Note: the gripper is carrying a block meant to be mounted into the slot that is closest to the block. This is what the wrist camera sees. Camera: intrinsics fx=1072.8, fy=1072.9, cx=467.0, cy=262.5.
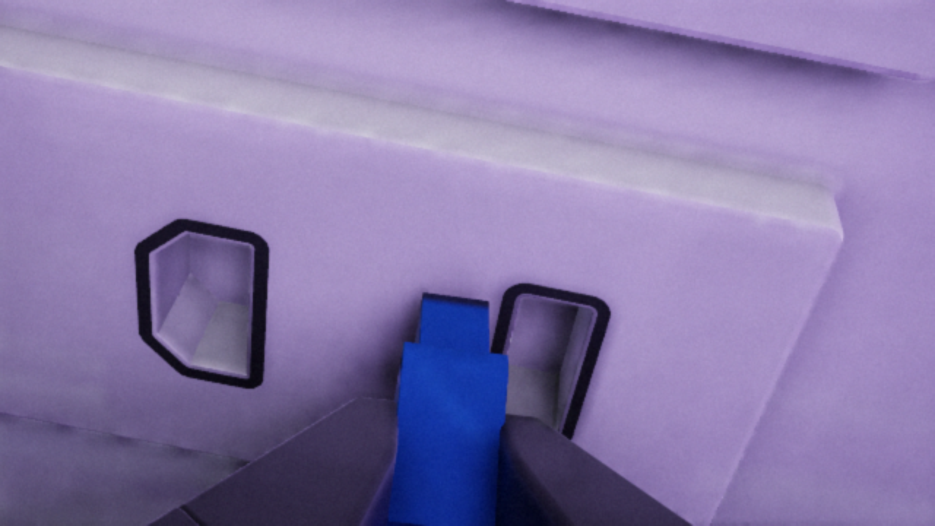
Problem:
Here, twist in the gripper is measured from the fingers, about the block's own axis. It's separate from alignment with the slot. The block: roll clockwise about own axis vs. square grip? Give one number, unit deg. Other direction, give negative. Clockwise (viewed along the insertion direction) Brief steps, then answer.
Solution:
Across its leading end, its midline runs from [411, 360] to [474, 368]
Square in the fingers, that would run from [410, 360] to [474, 367]
So it's rolled about 1° clockwise
=> +1
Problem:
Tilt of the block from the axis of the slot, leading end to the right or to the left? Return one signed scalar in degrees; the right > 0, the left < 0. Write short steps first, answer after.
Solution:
Leading end at [442, 364]
20 mm back along its center line: [435, 513]
If it were straight, that would be at [412, 515]
The difference has a component of 23.0 px to the right
At about 11.1 px/mm, that's 23.0 / 11.1 = 2.1 mm
Its back end leans asin(2.1 / 20) = 6° that way, so its leading end points to the left
=> -6
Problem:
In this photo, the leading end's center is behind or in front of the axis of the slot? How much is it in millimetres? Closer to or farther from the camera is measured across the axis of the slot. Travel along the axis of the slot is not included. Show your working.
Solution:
Leading end at [442, 364], slot at [539, 371]
Gap along the axis ≈ 2.9 mm
Pushed straight in, it lands at [446, 345]
Its miss has a component of 11.6 px toward the viewer
Scale that way ≈ 6.84 px/mm
Offset = 11.6 / 6.84 = 1.7 mm
=> 1.7 mm in front
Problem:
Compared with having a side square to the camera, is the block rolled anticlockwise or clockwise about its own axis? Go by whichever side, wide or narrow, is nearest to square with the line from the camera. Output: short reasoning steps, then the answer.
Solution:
Across its leading end, its midline runs from [411, 360] to [474, 368]
Square to the camera, that would run from [410, 362] to [474, 365]
So it's rolled about 6° clockwise
=> Clockwise
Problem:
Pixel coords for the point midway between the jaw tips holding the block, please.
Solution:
[452, 440]
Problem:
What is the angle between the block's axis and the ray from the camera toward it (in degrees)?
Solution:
42
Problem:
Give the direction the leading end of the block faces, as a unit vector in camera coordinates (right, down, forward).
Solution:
[0.01, -0.59, 0.81]
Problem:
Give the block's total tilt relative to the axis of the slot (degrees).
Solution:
6
